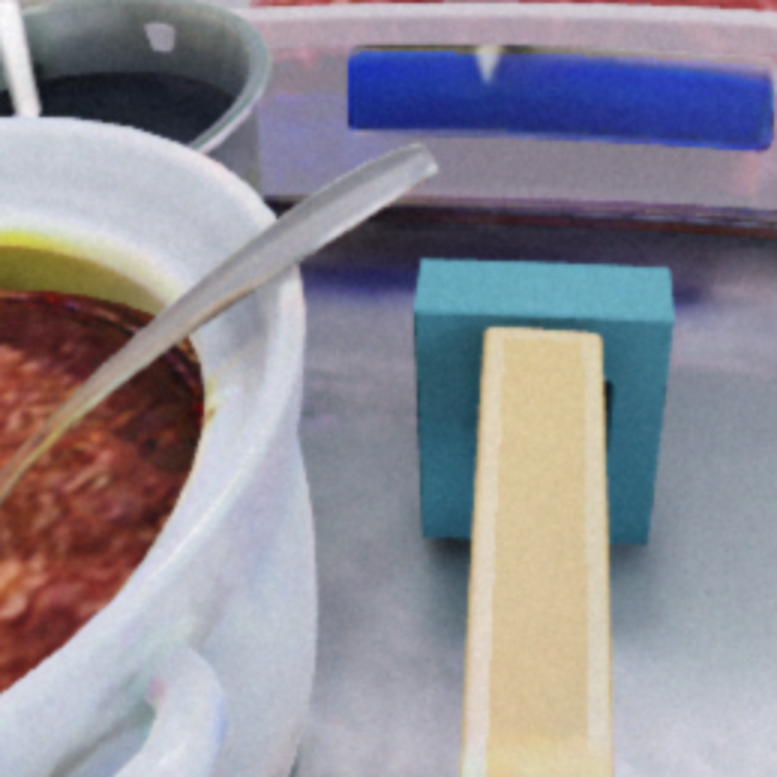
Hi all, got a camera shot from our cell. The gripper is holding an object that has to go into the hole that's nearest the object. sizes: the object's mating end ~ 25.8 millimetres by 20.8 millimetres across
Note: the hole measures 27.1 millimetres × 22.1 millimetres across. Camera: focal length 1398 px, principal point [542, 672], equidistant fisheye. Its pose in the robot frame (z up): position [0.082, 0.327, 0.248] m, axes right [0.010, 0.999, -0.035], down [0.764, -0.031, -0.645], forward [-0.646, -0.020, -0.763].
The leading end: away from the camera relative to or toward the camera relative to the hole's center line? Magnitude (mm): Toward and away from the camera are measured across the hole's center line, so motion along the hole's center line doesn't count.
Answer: Toward, 17.4 mm
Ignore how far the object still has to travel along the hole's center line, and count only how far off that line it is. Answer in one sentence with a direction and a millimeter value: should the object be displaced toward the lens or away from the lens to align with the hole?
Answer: It should be displaced 17.4 mm away from the lens.
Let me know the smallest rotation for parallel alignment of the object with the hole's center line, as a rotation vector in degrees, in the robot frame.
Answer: [0, -5, 0]
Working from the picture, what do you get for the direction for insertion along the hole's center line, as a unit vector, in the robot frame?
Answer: [-1.00, 0.03, 0.00]
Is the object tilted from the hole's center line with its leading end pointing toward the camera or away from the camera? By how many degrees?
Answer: Toward, 5°
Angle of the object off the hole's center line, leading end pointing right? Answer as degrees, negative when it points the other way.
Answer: -1
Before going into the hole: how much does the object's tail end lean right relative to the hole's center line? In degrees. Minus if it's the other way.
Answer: +1
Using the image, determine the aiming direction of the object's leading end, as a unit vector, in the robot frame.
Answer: [-1.00, 0.02, 0.09]
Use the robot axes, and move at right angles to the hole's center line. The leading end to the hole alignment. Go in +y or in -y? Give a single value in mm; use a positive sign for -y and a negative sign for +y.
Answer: -2.3
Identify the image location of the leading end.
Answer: [540, 361]
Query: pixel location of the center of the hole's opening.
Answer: [553, 416]
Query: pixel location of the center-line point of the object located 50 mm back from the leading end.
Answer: [537, 530]
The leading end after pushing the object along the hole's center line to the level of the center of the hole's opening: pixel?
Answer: [540, 356]
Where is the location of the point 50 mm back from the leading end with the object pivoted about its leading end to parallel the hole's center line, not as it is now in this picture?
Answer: [535, 515]
